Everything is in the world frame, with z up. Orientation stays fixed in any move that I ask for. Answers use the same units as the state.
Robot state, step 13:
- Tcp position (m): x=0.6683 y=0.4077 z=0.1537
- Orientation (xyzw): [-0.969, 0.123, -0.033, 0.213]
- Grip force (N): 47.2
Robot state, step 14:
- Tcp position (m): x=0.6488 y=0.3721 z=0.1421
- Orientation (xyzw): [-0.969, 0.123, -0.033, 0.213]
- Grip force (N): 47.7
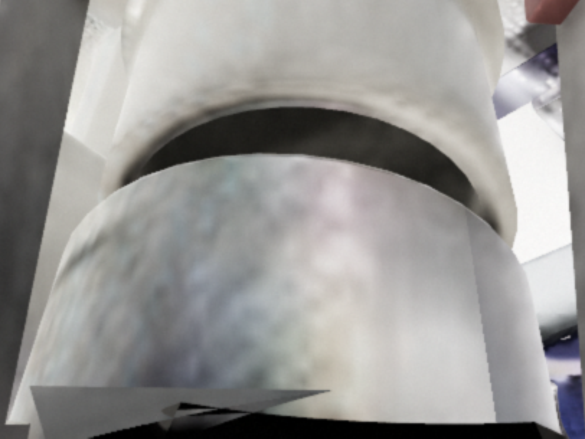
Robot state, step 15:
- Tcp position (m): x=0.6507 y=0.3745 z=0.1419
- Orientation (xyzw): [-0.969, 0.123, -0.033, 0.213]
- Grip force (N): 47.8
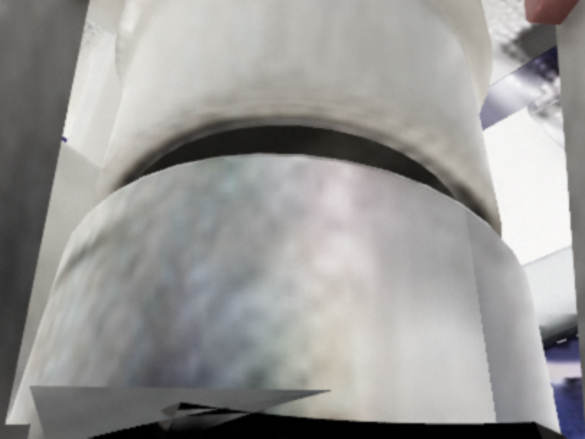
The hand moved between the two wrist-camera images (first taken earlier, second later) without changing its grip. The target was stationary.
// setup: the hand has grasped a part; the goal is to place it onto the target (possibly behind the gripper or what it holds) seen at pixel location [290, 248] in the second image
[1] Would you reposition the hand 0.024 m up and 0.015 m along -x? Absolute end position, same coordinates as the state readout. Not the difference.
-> x=0.6357 y=0.3745 z=0.1659
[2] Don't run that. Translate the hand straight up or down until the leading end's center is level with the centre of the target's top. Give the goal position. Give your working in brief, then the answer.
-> Now at x=0.6507 y=0.3745 z=0.1419
Move by x=0.0000 y=0.0000 z=-0.0026
x: 0.6507 + 0.0000 = 0.6507
y: 0.3745 + 0.0000 = 0.3745
z: 0.1419 - 0.0026 = 0.1393
Answer: x=0.6507 y=0.3745 z=0.1393
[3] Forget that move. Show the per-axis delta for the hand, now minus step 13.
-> x=-0.0176 y=-0.0332 z=-0.0118
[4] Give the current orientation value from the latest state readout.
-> [-0.969, 0.123, -0.033, 0.213]
